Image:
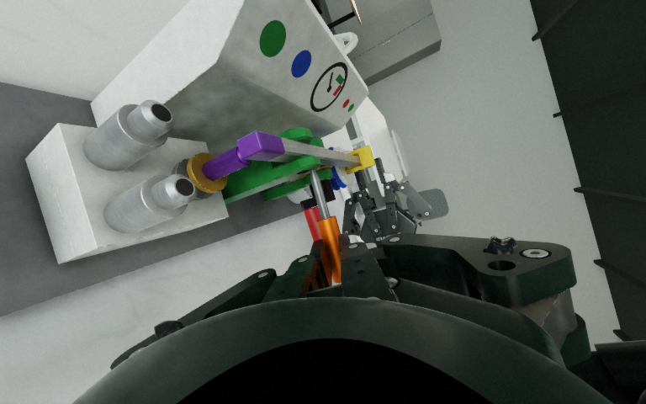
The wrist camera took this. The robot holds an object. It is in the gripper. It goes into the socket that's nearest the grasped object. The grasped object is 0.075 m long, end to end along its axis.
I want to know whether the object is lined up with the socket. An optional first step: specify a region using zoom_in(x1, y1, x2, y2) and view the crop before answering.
zoom_in(260, 140, 360, 240)
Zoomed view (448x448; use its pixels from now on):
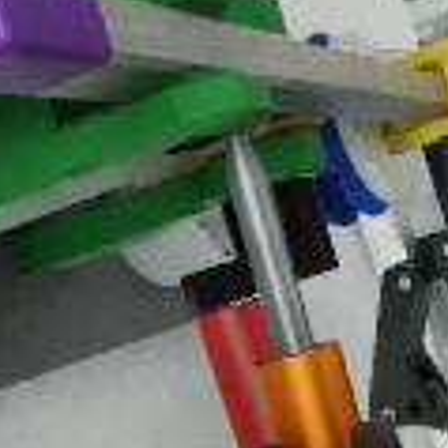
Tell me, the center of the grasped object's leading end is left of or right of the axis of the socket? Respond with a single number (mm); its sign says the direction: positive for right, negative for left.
6
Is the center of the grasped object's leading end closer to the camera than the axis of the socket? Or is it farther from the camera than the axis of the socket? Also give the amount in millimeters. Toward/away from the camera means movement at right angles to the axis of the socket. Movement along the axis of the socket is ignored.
Can't tell exactly from this view: probably between 15 mm closer and 1 mm farther. A closer look or another angle would help.
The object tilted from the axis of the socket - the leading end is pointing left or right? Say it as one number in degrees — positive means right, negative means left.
1
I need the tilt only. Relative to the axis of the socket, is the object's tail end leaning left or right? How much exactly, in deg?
Left, 1 degree
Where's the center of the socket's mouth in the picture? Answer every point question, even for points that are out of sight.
x=195, y=144
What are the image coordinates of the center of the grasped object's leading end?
x=235, y=138
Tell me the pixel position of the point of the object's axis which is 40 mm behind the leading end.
x=309, y=396
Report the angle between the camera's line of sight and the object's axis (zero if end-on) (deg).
82 degrees
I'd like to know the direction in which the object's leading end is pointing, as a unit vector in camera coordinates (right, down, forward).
[-0.27, -0.96, -0.01]
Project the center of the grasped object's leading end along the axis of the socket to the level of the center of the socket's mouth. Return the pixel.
x=233, y=130
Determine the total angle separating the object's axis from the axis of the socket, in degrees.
1 degree
